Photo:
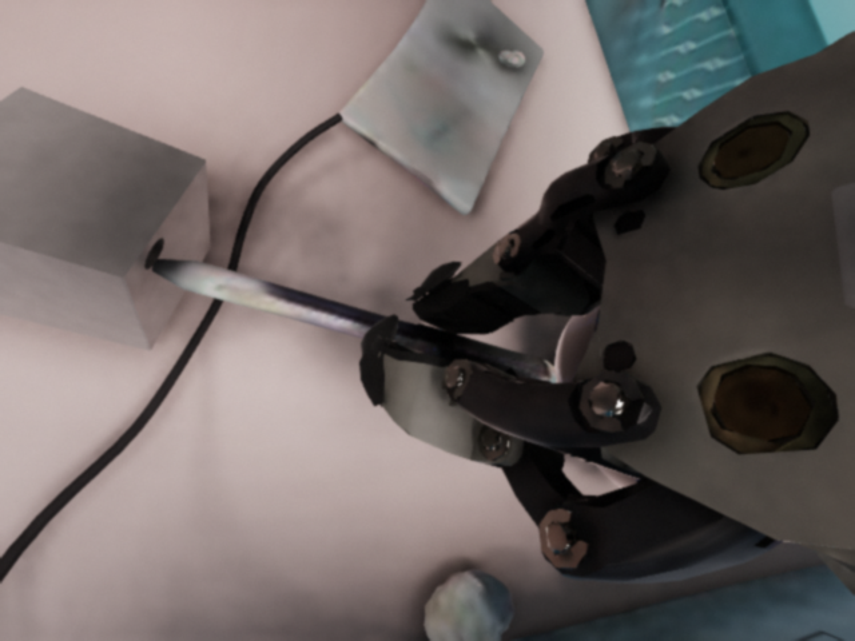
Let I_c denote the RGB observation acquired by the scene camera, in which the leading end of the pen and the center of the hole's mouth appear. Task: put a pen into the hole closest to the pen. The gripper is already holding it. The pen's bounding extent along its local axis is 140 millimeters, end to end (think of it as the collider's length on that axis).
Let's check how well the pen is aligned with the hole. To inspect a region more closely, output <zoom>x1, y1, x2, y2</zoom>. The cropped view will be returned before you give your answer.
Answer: <zoom>120, 170, 300, 350</zoom>
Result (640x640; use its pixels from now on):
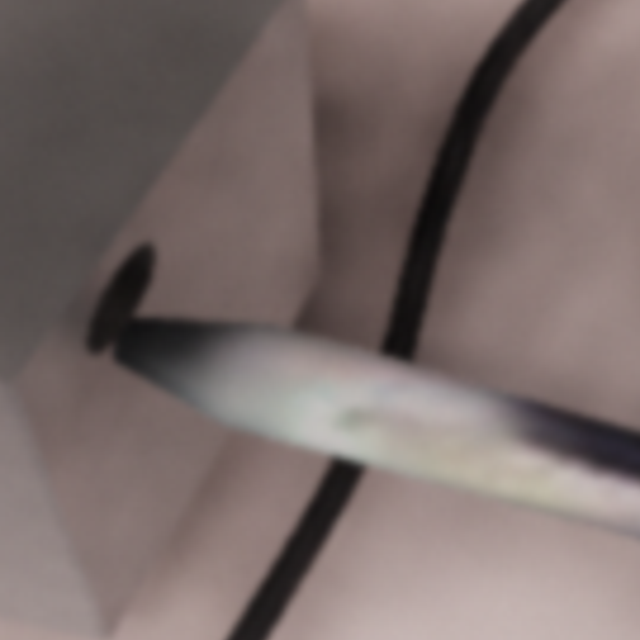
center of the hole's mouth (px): [122, 298]
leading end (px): [126, 338]
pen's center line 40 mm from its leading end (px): [594, 469]
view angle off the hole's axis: 71 degrees
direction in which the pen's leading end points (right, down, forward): [-0.94, -0.27, -0.20]
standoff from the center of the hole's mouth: 1 mm
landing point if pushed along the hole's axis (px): [113, 334]

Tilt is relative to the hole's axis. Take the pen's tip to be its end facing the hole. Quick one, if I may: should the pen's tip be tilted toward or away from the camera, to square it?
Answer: Toward

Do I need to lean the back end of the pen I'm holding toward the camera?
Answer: No.

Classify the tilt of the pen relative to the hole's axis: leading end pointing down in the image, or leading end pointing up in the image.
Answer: down

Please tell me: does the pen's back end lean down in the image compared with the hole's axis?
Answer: no

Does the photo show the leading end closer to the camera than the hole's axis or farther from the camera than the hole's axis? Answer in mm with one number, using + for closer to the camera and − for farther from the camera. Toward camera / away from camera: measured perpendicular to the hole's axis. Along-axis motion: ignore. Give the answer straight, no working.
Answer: -1
